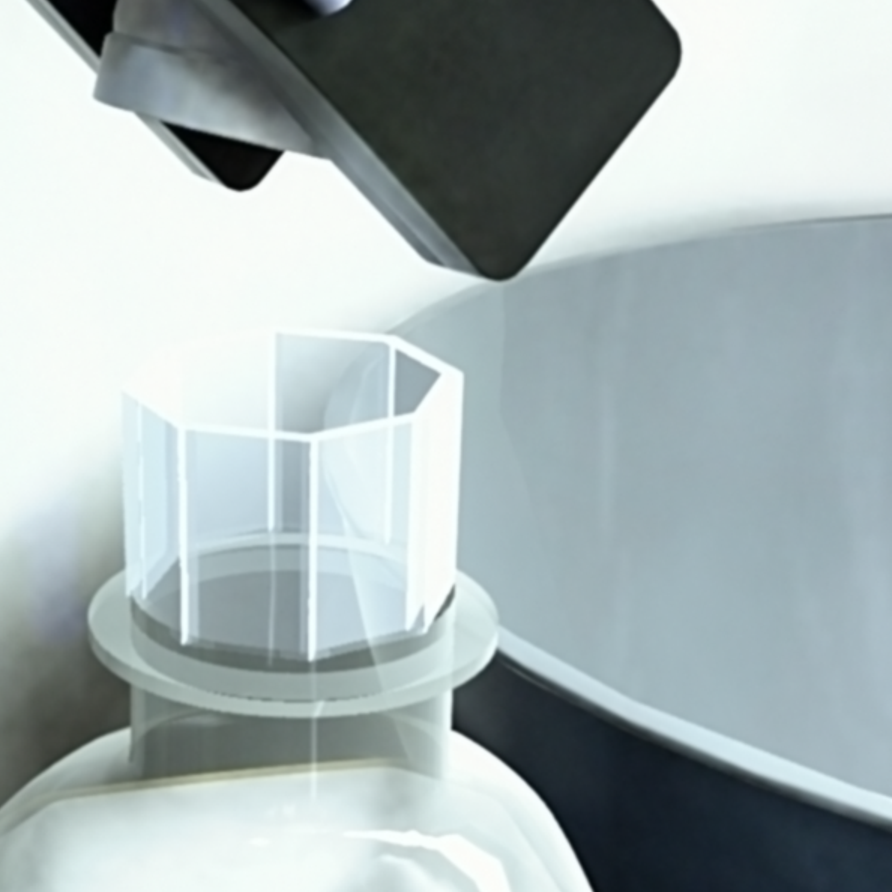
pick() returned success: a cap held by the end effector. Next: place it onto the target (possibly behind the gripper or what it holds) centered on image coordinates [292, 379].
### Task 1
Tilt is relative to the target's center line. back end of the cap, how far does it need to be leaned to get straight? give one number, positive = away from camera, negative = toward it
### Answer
-11°
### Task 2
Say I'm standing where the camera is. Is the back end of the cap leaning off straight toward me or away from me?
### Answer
Away
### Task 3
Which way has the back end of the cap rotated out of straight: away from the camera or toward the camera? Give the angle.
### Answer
Away from the camera, 11°
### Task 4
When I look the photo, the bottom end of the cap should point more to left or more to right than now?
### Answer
right
